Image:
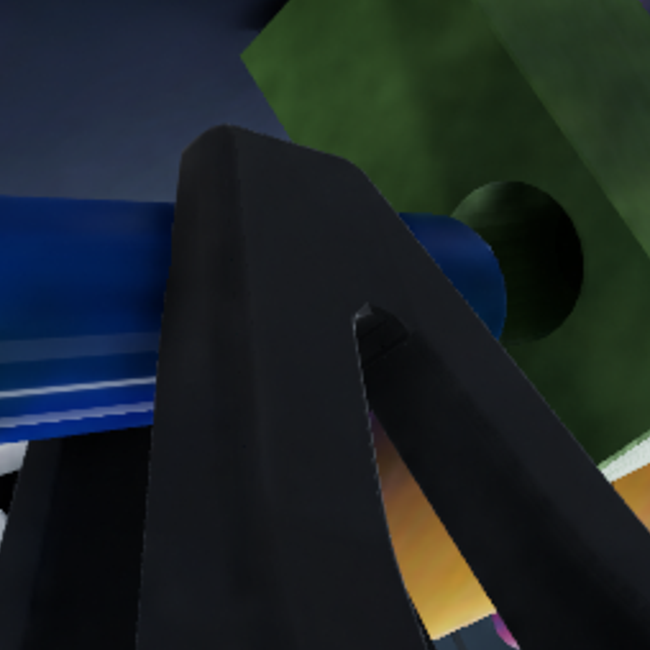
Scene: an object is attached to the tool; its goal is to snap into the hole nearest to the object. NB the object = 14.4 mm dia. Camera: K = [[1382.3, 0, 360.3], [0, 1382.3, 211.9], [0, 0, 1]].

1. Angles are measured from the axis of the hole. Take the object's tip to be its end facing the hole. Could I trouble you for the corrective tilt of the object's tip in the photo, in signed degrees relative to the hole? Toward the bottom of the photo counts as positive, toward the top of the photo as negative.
-5°

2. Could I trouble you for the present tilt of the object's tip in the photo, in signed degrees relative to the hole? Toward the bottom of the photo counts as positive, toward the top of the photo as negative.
+5°

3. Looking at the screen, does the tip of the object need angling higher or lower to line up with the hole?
Higher

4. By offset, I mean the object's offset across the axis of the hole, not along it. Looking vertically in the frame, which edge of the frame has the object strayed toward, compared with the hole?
The bottom edge
